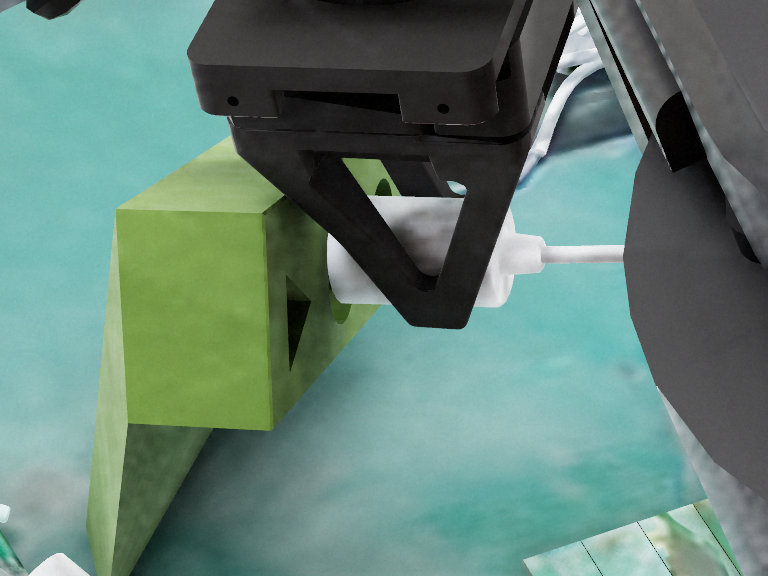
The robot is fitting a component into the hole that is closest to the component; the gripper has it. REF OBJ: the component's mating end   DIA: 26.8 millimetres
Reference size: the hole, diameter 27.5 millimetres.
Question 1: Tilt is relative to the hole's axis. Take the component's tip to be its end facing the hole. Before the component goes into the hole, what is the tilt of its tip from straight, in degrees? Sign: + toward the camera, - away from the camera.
-4.4°
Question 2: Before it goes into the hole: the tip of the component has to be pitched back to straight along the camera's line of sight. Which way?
Toward the lens
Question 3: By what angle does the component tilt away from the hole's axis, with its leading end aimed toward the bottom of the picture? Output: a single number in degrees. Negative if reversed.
0.3
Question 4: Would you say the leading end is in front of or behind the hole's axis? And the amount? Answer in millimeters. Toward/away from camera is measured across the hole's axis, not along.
7.0 mm in front
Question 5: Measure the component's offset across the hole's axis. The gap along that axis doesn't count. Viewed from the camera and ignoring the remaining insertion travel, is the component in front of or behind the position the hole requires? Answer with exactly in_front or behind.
in_front
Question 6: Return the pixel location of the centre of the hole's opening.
(342, 269)
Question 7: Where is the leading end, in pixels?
(344, 249)
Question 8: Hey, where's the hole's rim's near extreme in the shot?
(328, 269)
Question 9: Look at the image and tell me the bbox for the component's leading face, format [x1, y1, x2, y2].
[326, 194, 361, 303]
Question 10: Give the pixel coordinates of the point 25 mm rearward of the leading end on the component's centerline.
(441, 251)
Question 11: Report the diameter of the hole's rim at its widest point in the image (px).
110
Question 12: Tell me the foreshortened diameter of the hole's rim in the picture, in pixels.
27
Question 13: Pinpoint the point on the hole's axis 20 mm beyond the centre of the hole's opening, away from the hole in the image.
(420, 272)
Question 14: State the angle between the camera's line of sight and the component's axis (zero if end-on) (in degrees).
71.4
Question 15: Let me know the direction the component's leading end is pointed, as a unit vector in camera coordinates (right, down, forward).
[-0.95, -0.03, 0.30]
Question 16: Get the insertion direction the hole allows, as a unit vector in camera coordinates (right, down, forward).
[-0.97, -0.04, 0.23]
